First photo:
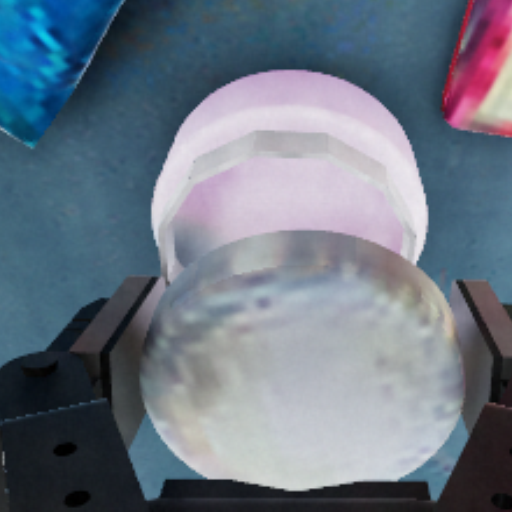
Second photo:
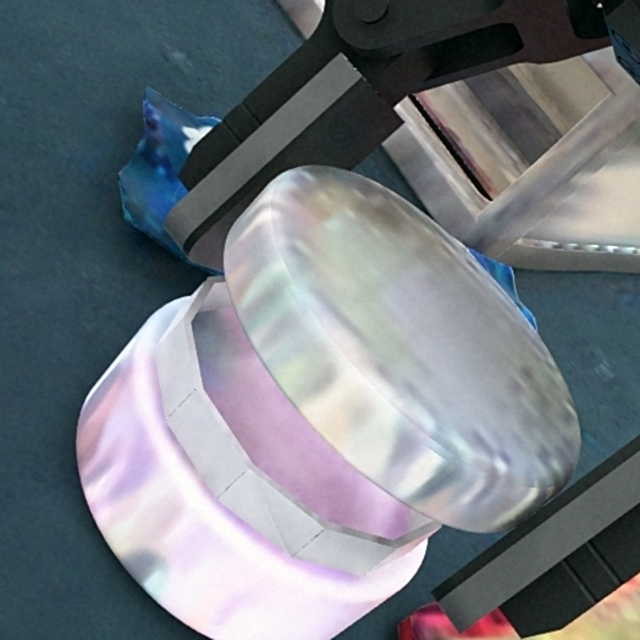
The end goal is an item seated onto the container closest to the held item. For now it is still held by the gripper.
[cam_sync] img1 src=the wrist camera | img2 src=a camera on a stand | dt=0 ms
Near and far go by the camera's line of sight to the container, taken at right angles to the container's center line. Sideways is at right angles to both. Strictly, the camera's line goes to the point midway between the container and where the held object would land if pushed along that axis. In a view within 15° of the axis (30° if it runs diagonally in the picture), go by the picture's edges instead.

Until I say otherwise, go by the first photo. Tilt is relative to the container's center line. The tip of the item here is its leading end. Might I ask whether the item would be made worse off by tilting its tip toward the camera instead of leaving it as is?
No
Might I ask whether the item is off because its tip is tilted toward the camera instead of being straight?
No
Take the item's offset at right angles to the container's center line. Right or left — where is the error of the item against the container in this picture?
Right
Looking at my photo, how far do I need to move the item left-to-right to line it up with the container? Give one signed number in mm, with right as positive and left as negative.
-4.4 mm
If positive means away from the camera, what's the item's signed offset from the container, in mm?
+8.7 mm
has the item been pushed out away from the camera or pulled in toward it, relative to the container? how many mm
pushed out away from the camera, 8.7 mm
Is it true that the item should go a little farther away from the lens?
No
